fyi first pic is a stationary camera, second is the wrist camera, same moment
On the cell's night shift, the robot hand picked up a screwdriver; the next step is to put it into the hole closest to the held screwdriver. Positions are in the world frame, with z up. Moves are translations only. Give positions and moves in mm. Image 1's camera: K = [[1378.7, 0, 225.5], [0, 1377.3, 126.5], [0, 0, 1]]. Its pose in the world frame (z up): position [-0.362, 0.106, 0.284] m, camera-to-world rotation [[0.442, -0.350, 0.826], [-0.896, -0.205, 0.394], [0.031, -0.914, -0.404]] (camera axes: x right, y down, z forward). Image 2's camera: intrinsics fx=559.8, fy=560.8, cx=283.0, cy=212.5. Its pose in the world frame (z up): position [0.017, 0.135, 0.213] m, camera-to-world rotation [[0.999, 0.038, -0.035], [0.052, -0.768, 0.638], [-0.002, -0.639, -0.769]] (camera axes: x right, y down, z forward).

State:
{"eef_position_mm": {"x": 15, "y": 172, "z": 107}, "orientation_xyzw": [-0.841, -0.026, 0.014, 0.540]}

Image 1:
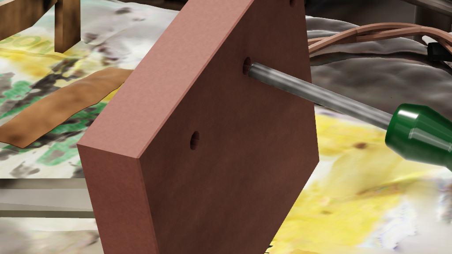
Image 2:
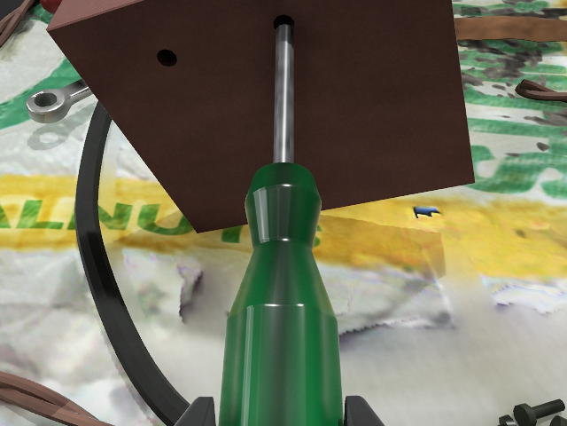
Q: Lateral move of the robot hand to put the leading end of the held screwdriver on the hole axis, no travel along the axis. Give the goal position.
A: {"x": 15, "y": 172, "z": 108}
